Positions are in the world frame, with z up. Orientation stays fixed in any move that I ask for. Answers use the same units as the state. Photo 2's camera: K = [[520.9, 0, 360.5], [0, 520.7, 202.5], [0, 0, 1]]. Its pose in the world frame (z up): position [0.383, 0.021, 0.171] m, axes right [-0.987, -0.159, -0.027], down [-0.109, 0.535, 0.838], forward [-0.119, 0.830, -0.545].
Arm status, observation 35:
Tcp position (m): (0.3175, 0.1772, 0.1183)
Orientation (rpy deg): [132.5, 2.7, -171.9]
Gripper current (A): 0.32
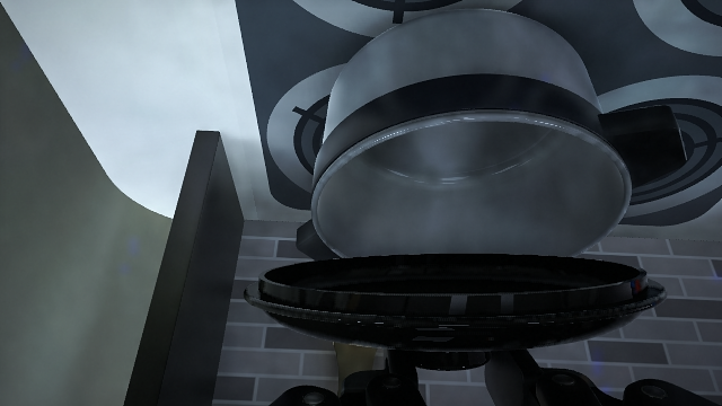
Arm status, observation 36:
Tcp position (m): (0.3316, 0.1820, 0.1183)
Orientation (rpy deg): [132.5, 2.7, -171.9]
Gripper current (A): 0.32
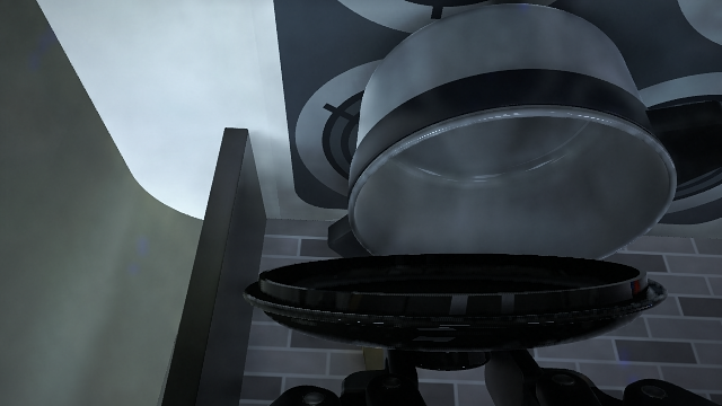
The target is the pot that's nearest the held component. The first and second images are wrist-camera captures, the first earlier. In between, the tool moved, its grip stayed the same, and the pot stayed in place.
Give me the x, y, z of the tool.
(0.3316, 0.1820, 0.1183)
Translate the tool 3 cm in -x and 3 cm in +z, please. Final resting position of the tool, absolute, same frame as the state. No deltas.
(0.3016, 0.1820, 0.1483)
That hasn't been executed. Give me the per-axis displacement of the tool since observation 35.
(0.0141, 0.0048, 0.0000)
